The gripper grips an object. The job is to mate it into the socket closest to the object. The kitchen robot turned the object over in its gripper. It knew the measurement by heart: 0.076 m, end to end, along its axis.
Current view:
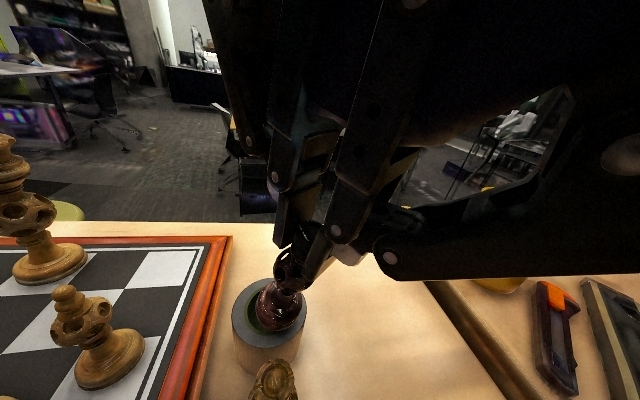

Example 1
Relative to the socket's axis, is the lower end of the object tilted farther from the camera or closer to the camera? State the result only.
Farther

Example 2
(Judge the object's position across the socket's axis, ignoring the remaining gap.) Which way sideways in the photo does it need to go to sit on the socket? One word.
left

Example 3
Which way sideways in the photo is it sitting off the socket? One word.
right

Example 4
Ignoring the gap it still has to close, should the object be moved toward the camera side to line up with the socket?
No

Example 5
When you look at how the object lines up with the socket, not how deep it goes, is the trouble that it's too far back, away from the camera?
No

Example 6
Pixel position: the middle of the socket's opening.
[270, 307]

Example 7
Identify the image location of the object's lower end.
[277, 306]

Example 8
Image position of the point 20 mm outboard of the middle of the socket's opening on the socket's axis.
[272, 289]

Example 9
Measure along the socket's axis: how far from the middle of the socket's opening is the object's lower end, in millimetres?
6 mm

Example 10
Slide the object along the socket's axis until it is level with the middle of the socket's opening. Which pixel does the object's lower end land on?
[277, 311]

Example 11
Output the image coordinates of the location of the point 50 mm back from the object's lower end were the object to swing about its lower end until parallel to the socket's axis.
[283, 254]
